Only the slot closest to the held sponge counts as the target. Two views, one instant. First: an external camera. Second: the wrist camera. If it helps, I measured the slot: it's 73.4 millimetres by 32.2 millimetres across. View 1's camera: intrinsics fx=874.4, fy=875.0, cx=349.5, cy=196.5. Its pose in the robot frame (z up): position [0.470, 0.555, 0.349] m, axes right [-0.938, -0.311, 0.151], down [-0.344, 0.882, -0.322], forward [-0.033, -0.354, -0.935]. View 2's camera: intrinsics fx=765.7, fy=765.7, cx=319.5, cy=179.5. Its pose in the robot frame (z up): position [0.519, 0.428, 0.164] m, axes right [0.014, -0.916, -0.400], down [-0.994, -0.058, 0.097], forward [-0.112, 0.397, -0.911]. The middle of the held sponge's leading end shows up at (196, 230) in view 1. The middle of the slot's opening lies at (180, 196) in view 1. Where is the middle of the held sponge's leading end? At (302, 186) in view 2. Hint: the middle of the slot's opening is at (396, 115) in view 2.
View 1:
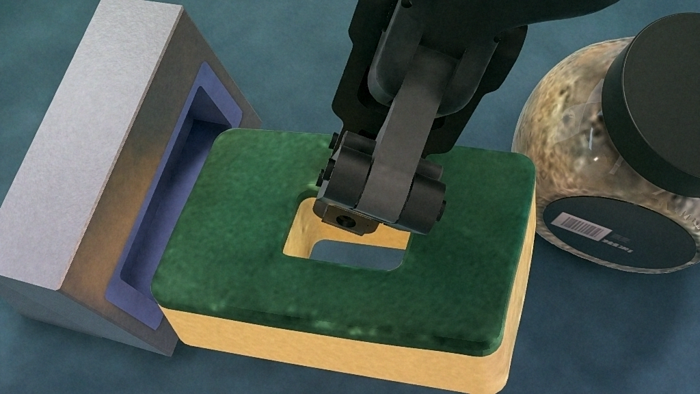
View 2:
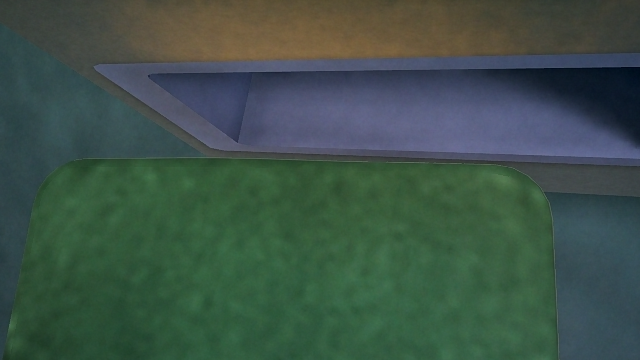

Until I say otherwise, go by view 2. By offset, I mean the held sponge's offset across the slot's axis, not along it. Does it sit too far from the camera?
Yes.

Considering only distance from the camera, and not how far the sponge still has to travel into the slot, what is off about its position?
It is too far from the camera

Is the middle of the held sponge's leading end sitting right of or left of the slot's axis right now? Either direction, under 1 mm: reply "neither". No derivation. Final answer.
left

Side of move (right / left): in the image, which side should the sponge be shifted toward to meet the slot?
Right

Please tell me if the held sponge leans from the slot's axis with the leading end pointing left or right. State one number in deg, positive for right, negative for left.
-6

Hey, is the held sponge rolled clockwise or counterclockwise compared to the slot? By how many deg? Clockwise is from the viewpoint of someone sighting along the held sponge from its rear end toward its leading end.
14° clockwise

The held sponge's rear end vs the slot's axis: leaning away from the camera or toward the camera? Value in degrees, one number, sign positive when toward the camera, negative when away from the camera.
1

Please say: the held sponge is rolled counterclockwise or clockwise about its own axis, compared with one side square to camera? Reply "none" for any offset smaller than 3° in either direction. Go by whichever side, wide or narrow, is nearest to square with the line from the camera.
counterclockwise
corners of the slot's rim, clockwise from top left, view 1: (199, 83), (233, 127), (161, 307), (117, 277)
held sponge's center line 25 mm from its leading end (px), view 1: (264, 239)
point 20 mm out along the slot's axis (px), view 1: (229, 206)
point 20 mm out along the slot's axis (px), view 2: (376, 242)
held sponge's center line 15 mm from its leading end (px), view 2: (293, 284)
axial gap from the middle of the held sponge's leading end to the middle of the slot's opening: 13 mm
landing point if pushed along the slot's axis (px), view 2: (317, 105)
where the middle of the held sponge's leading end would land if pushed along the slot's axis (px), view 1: (163, 222)
